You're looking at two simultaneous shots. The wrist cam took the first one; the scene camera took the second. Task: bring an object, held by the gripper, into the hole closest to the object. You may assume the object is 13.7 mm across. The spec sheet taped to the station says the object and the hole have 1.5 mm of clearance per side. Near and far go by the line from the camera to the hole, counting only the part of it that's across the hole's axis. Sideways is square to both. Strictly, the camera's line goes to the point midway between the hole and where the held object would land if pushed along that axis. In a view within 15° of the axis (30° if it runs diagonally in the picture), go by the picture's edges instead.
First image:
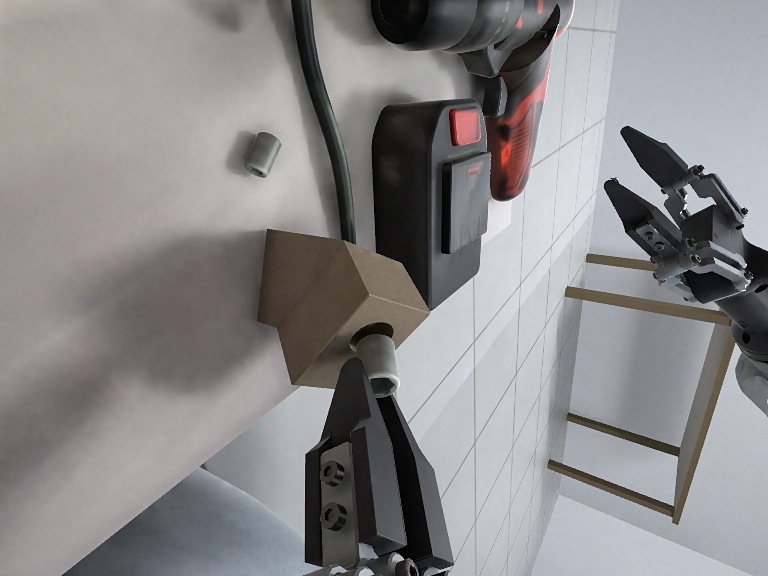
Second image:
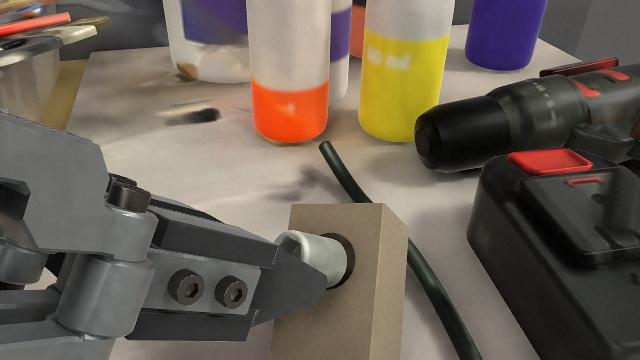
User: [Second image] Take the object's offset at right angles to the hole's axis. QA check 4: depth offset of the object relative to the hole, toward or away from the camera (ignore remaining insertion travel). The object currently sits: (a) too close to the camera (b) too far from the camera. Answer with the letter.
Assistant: a
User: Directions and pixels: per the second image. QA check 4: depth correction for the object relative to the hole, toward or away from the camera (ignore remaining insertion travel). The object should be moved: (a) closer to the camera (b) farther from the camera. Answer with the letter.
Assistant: b
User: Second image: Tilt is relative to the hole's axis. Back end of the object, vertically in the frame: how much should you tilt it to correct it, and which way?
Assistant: 11°, up
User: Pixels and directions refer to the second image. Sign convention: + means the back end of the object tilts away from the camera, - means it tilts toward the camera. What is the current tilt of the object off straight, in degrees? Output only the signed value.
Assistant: +11
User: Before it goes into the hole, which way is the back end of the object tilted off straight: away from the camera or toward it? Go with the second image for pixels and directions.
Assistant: The back end is tilted 11° away from the camera.
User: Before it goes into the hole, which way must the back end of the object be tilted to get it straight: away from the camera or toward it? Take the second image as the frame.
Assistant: The back end must be tilted 11° toward the camera.
